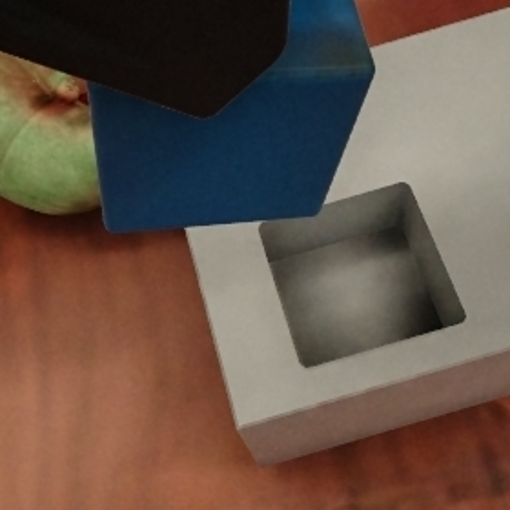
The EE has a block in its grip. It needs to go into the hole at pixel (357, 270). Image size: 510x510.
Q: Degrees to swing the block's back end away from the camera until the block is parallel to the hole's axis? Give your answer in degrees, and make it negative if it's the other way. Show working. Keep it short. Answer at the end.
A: If it were straight, the block would be seen about 37° from end-on
It's seen about 38° from end-on
Its back end leans 38 - 37 = 1° away from the camera, so its bottom points towards the camera
Answer: -1

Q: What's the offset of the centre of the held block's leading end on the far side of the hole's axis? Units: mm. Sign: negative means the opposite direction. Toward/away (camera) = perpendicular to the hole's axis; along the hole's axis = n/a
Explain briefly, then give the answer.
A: Bottom at (201, 140), hole at (357, 270)
Gap along the axis ≈ 37.0 mm
Pushed straight in, it lands at (234, 249)
Its miss has a component of 36.7 px away from the camera
Scale that way ≈ 4.61 px/mm
Offset = 36.7 / 4.61 = 8.0 mm
Answer: +8.0

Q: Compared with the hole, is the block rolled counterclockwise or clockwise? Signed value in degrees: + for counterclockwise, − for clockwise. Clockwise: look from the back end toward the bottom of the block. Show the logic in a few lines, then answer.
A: Across its bottom, its midline runs from (97, 147) to (300, 134)
Matched to the hole, that would run from (98, 155) to (298, 127)
So it's rolled about 5° clockwise
Answer: -5

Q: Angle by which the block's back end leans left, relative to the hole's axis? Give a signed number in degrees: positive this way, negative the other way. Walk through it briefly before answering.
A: Bottom at (201, 140)
10 mm back along its center line: (205, 96)
If it were straight, that would be at (188, 98)
The difference has a component of 17.0 px right
At about 7.19 px/mm, that's 17.0 / 7.19 = 2.4 mm
Its back end leans asin(2.4 / 10) = 14° that way, so its bottom points left
Answer: -14

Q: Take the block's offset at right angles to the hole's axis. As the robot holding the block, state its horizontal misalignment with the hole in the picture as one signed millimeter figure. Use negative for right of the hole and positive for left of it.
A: +23.1 mm

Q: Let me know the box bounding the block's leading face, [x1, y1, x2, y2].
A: [89, 58, 321, 238]

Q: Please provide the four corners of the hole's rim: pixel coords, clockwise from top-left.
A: (256, 224), (407, 180), (468, 321), (301, 370)

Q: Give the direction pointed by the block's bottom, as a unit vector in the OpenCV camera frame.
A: [-0.12, 0.45, 0.89]

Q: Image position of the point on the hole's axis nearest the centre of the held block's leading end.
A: (362, 162)

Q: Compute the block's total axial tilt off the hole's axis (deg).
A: 14

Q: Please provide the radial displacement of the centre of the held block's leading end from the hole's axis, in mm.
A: 24.4
